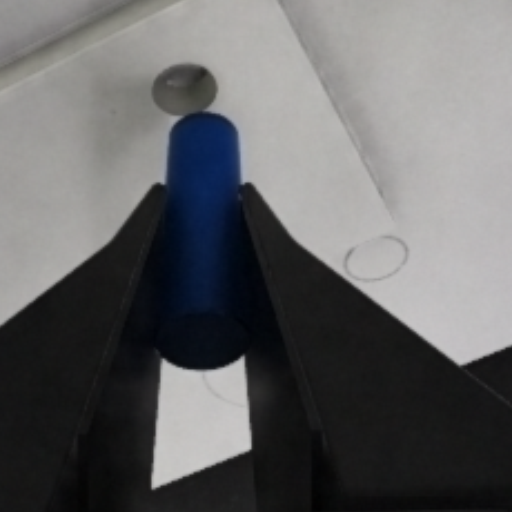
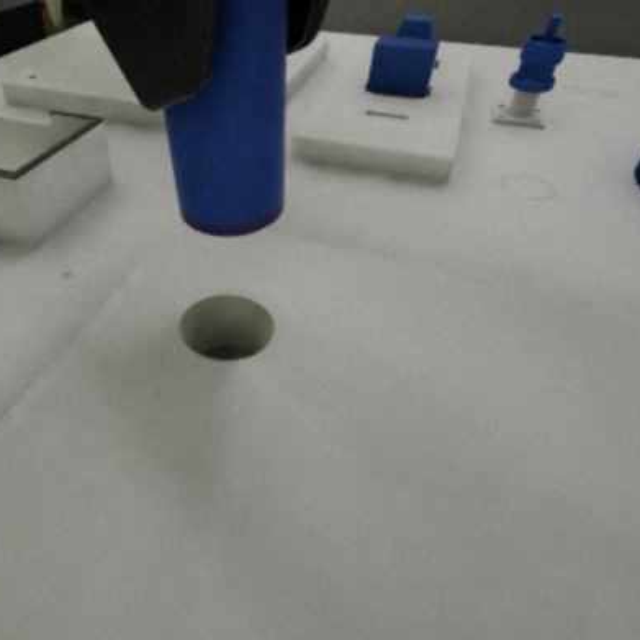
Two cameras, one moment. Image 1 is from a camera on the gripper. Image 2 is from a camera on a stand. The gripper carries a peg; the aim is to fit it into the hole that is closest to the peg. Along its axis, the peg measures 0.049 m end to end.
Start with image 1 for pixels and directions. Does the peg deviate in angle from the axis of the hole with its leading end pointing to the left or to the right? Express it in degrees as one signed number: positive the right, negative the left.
+5
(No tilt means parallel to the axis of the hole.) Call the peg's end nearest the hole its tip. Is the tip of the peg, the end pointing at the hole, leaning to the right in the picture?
Yes
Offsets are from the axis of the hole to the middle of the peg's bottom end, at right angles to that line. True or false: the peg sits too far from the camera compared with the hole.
False
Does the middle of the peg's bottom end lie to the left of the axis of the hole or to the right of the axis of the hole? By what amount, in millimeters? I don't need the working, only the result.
3.1 mm right
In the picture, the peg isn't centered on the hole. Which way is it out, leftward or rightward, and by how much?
Rightward, 3.1 mm
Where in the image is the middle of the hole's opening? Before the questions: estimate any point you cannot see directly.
(184, 91)
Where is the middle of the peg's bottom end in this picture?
(203, 138)
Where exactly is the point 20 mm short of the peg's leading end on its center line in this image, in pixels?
(204, 204)
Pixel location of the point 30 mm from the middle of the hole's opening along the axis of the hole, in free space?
(194, 173)
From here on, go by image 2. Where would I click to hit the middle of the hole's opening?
(226, 325)
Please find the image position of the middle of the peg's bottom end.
(231, 207)
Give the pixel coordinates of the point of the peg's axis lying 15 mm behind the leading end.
(225, 110)
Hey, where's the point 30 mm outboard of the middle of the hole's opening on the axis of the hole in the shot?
(227, 165)
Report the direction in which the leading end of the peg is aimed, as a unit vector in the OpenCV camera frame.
[0.09, 0.68, 0.72]
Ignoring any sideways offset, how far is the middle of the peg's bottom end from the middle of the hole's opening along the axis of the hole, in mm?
21.4 mm
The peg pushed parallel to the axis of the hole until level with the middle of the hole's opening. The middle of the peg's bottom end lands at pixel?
(230, 311)
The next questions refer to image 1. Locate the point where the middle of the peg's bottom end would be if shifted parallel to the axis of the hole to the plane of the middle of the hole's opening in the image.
(196, 83)
